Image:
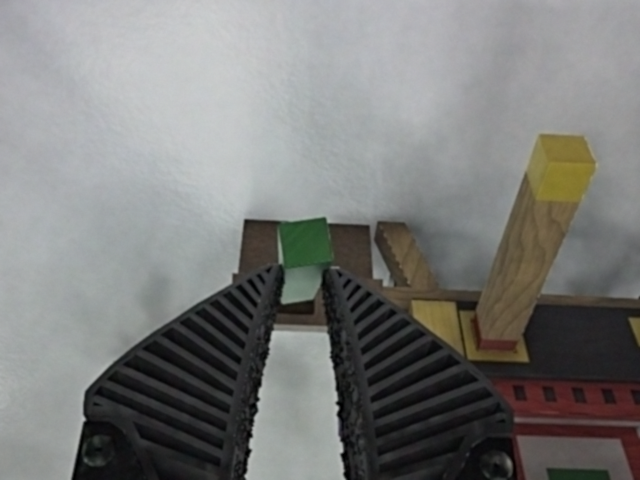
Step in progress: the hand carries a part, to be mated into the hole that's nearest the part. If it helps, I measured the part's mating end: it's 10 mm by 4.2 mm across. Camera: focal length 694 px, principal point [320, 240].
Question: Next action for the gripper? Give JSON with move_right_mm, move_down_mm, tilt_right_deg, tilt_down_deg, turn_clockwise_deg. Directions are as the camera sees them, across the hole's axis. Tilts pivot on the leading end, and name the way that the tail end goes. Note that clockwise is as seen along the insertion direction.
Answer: {"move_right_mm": 0.1, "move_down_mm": -2.3, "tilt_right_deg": 0, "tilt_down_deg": 0, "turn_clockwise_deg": 11}

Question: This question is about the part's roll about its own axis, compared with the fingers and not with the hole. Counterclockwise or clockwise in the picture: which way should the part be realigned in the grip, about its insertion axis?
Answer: clockwise

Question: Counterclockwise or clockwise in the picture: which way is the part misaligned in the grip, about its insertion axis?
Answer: counterclockwise
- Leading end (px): [297, 296]
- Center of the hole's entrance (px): [295, 302]
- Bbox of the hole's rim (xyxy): [274, 290, 315, 315]
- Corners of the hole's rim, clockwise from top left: [275, 290], [315, 292], [315, 315], [274, 313]
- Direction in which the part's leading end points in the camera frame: [-0.05, 0.22, 0.97]
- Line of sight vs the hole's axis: 8°

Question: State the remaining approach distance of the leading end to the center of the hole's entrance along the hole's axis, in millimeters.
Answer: Hard to tell when looking along the axis: about 23 to 48 mm. A side view would settle it.
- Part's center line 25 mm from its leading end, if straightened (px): [299, 284]
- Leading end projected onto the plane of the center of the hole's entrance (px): [294, 309]
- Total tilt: 0°
